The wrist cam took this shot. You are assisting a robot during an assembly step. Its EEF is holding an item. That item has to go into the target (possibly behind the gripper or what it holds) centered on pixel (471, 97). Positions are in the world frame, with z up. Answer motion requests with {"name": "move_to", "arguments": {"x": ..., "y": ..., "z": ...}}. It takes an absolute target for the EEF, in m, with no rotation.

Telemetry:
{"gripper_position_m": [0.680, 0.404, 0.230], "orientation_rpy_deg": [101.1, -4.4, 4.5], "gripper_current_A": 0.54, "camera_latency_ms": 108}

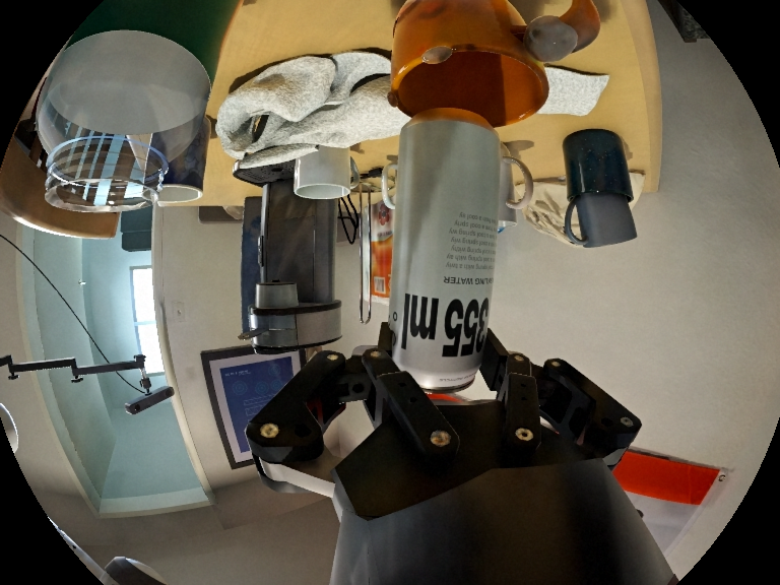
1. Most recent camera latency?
108 ms
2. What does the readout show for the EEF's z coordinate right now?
0.230 m
